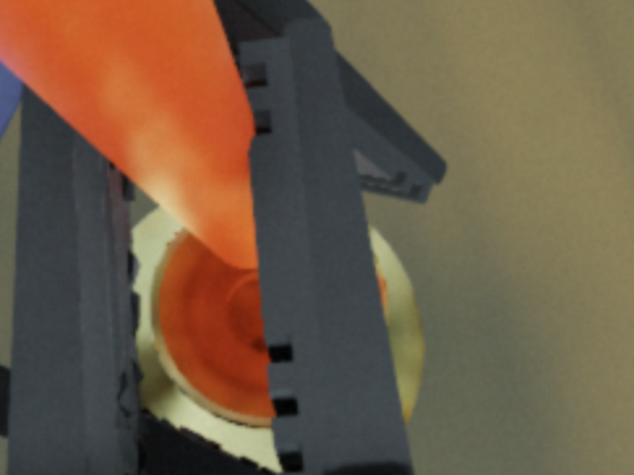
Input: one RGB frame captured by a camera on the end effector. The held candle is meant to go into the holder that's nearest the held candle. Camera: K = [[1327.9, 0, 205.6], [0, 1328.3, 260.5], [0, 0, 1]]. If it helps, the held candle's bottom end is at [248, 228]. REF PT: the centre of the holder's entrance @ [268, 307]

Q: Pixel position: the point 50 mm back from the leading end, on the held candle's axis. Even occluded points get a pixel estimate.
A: [220, 187]

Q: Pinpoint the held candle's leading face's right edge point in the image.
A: [288, 228]

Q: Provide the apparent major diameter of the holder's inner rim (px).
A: 211 px

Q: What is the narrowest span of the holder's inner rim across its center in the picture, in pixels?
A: 208 px

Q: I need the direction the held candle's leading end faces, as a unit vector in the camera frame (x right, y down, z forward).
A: [0.09, 0.06, 0.99]

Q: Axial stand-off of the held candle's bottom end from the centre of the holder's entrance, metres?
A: Hard to tell from nearly end-on: probably 0.0000 to 0.0110 m. A look from the side would help.

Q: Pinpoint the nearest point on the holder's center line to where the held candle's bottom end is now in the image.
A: [269, 303]

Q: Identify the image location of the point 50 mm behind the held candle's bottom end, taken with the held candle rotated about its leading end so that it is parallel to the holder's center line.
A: [260, 149]

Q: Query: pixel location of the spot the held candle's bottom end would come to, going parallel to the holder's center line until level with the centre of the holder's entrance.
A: [247, 234]

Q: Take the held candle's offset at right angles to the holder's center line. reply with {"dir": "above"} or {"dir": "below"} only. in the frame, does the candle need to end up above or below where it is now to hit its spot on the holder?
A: {"dir": "below"}

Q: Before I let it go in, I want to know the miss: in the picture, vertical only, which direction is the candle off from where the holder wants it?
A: Up

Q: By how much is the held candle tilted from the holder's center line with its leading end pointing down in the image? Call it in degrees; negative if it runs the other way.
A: -5

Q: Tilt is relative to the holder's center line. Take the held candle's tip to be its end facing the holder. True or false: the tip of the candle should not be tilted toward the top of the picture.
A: True
